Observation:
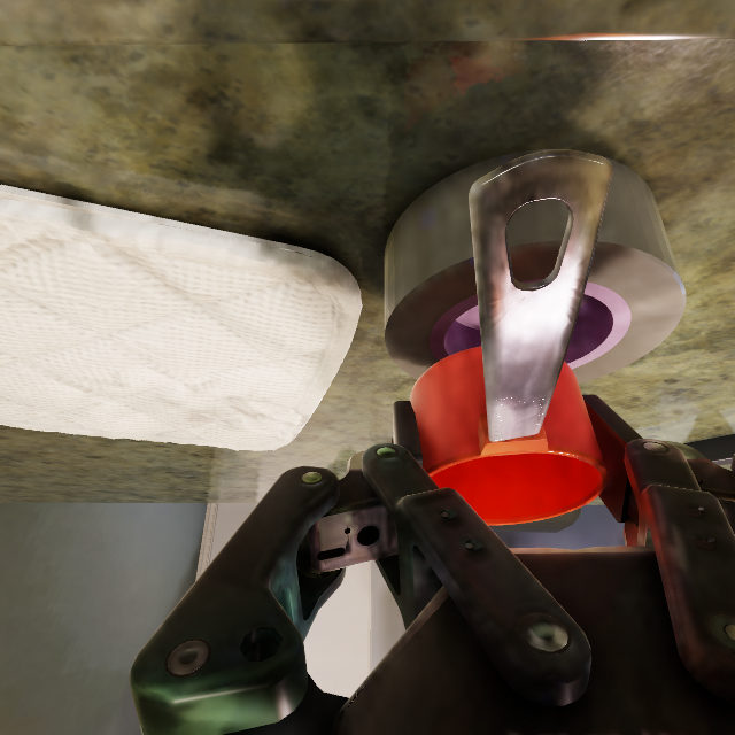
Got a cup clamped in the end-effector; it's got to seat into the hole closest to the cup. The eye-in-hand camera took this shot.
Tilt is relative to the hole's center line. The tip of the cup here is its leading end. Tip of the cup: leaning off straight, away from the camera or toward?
Away
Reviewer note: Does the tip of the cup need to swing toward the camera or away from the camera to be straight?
The tip needs to swing 8° toward the camera.
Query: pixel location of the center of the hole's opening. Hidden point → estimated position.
(525, 337)
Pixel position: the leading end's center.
(489, 387)
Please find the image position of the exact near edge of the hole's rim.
(522, 291)
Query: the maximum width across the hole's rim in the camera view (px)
170 px
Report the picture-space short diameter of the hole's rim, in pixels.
81 px
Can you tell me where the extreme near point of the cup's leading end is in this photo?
(480, 342)
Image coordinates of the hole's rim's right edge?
(613, 326)
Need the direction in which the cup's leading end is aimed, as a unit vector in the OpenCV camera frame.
[0.00, -0.81, 0.59]
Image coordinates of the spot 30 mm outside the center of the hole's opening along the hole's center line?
(538, 423)
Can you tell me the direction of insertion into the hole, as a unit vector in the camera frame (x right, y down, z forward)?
[0.01, -0.89, 0.46]
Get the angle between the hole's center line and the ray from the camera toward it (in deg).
60°
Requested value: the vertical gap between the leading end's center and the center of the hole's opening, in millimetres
16.8 mm
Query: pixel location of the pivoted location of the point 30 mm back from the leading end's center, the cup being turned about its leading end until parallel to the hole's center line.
(499, 480)
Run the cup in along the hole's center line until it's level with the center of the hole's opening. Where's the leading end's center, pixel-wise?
(484, 342)
